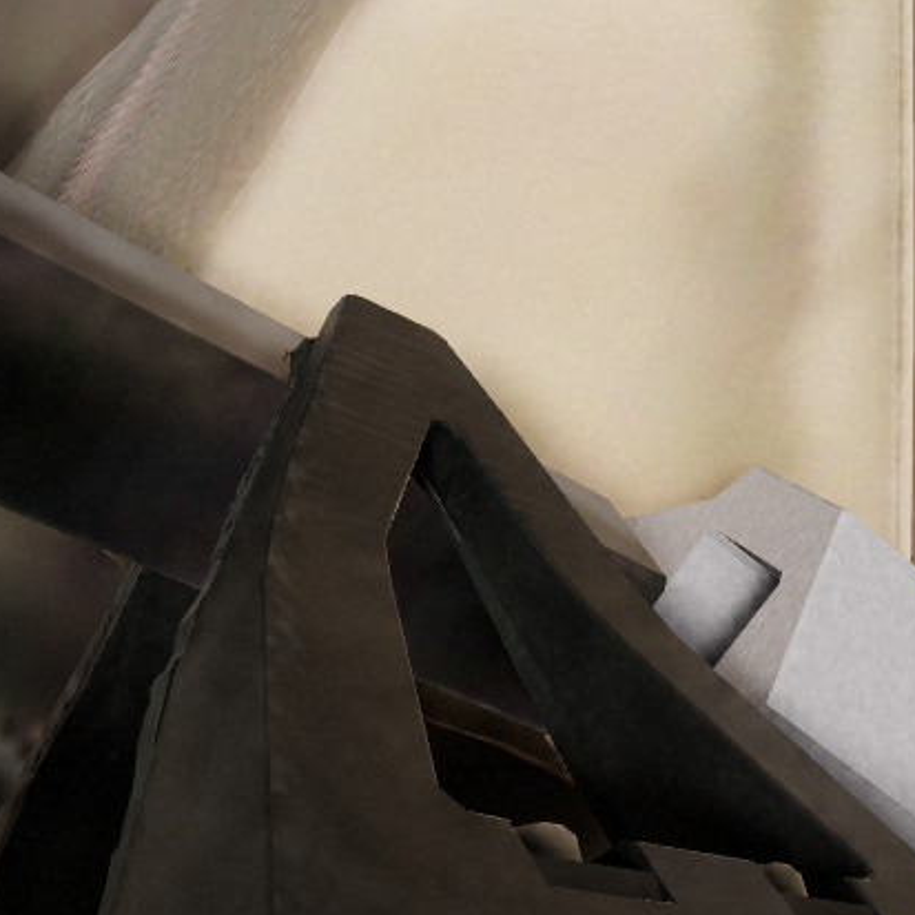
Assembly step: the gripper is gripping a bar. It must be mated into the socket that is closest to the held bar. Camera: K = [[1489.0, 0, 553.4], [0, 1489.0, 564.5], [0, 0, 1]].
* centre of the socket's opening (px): [682, 631]
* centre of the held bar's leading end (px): [579, 613]
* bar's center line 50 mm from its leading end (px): [162, 414]
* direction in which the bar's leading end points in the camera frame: [0.77, 0.38, 0.52]
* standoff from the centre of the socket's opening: 12 mm
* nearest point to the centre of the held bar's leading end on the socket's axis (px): [606, 574]
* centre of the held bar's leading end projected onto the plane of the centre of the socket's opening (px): [656, 670]
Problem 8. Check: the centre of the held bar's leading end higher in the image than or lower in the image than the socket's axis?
lower
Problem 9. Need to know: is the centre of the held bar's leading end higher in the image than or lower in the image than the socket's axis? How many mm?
lower, 5 mm
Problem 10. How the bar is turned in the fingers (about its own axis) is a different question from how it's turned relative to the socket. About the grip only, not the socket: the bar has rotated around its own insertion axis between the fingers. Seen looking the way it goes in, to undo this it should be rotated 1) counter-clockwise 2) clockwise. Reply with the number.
2
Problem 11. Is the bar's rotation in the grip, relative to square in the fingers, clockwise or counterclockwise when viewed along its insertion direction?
Counterclockwise
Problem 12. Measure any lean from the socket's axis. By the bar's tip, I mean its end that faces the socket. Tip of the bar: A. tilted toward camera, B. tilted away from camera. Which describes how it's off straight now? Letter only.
B
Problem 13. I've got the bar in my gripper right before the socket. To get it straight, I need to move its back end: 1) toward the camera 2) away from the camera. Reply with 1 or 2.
2
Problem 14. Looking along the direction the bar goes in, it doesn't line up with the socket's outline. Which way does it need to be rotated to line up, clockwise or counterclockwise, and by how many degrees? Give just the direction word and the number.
counterclockwise 10
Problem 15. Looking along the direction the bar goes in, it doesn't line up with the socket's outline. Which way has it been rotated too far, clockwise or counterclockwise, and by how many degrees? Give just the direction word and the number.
clockwise 10
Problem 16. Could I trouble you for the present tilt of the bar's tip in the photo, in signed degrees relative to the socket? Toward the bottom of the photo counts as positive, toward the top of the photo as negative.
-9°
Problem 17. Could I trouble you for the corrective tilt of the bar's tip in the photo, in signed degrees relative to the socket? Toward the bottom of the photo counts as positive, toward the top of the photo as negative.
+9°
